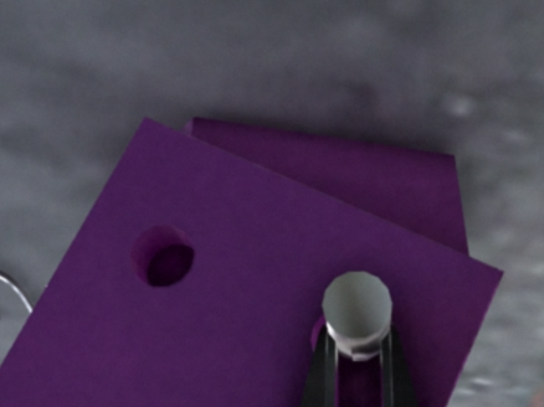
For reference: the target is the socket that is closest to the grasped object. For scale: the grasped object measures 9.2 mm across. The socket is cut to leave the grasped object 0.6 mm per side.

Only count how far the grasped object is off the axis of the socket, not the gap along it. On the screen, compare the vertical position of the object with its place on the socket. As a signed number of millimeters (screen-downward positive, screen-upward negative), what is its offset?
-0.9 mm
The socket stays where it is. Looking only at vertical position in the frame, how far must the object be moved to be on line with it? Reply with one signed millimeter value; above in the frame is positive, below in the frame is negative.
-0.9 mm
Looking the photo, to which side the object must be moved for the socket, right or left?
Left
